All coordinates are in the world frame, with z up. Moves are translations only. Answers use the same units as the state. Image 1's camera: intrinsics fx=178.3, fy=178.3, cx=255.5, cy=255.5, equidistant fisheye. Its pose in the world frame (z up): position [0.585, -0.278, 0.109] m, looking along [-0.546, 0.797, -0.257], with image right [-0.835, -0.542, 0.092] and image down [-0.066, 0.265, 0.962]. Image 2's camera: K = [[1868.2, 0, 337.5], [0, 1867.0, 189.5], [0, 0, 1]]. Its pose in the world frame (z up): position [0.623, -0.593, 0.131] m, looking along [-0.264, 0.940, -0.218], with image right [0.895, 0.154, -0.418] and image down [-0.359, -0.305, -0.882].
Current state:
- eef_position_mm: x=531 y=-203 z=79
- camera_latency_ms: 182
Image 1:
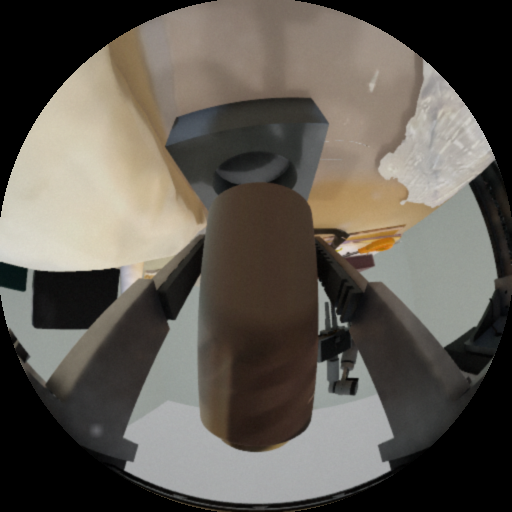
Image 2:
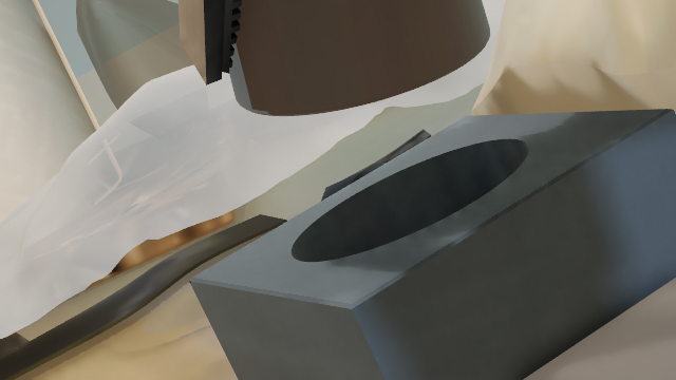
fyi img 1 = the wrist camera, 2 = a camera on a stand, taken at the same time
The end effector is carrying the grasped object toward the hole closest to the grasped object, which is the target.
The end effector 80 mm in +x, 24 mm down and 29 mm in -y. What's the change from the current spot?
x=80 y=-29 z=-24
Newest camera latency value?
182 ms
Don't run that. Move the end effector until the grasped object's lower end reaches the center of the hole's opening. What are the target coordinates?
x=526 y=-196 z=47
